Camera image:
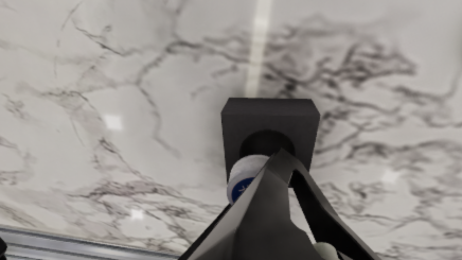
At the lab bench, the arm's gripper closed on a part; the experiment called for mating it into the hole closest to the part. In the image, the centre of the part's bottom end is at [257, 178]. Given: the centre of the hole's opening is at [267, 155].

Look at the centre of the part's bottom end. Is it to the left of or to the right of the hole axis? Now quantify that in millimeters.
left, 4 mm

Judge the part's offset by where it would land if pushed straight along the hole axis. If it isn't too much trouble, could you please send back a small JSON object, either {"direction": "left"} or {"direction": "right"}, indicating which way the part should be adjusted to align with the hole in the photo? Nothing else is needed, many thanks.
{"direction": "right"}

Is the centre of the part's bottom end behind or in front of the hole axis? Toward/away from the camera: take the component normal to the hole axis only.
behind

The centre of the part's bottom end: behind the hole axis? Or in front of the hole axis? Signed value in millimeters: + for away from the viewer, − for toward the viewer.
8
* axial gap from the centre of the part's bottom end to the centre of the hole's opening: 11 mm

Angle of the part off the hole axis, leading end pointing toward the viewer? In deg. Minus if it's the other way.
-0.4

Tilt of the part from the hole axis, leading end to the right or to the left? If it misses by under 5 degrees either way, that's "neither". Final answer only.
neither
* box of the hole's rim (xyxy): [239, 129, 295, 177]
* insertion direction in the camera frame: [0.07, -0.58, 0.81]
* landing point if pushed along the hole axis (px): [258, 166]
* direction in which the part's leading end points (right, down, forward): [0.08, -0.58, 0.81]
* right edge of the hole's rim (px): [295, 156]
